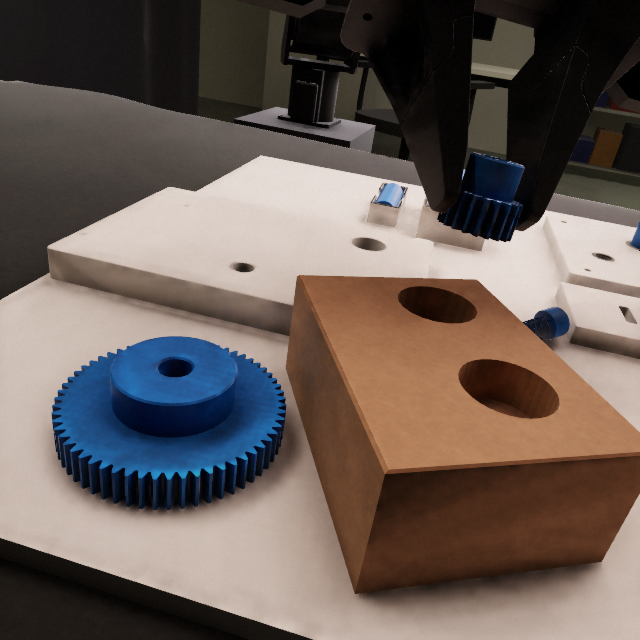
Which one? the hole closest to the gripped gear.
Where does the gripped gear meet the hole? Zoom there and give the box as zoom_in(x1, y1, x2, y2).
zoom_in(290, 90, 580, 380)
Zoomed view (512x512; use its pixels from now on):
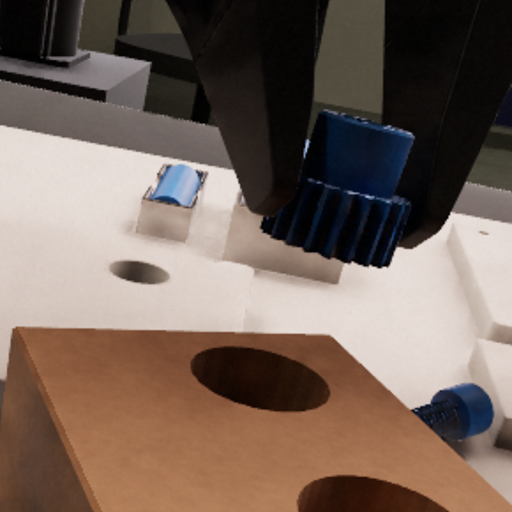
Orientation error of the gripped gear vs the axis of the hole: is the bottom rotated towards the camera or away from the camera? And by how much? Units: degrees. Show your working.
Bottom at [324, 246]
20 mm back along its center line: [366, 125]
If it were straight, that would be at [357, 125]
The difference has a component of 3.0 px away from the camera
At about 1.15 px/mm, that's 3.0 / 1.15 = 2.6 mm
Its tail end leans asin(2.6 / 20) = 7° that way, so its bottom points towards the camera
Answer: 7 degrees towards
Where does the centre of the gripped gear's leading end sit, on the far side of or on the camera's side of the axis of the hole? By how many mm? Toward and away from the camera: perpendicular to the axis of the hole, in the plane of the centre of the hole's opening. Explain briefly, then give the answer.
Bottom at [324, 246], hole at [259, 377]
Gap along the axis ≈ 23.9 mm
Pushed straight in, it lands at [289, 373]
Its miss has a component of 10.9 px away from the camera
Scale that way ≈ 2.33 px/mm
Offset = 10.9 / 2.33 = 4.7 mm
Answer: 4.7 mm to the far side
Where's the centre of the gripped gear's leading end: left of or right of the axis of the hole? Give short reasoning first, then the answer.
Bottom at [324, 246], hole at [259, 377]
Gap along the axis ≈ 23.9 mm
Pushed straight in, it lands at [289, 373]
Its miss has a component of 27.4 px right
Scale that way ≈ 5.81 px/mm
Offset = 27.4 / 5.81 = 4.7 mm
Answer: right
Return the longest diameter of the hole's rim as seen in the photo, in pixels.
142
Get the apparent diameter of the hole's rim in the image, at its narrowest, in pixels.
58
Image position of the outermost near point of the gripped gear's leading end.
[322, 257]
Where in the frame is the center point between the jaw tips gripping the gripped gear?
[349, 227]
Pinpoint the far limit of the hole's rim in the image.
[267, 351]
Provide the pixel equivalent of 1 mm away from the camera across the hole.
2.4
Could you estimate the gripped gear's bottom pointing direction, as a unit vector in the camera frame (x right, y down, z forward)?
[-0.23, 0.90, 0.37]
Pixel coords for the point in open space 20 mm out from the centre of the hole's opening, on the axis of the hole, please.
[287, 270]
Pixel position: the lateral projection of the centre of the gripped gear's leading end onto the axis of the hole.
[293, 247]
